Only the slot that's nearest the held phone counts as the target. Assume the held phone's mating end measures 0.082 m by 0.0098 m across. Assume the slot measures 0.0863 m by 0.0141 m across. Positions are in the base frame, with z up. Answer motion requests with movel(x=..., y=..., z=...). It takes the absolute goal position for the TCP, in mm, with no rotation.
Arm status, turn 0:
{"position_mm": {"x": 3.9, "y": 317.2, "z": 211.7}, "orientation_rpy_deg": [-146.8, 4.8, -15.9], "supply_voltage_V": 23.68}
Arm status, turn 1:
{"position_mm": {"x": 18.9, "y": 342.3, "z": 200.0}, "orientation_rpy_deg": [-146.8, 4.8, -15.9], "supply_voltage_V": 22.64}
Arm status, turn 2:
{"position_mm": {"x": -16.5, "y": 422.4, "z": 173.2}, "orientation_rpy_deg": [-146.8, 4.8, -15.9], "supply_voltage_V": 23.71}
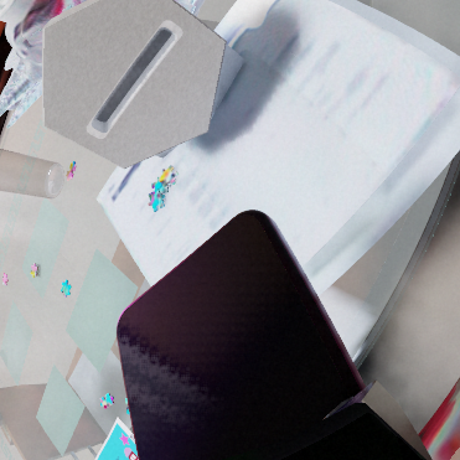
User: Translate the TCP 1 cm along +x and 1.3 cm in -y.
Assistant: movel(x=-6.5, y=409.4, z=173.2)

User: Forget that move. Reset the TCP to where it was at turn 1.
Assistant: movel(x=18.9, y=342.3, z=200.0)
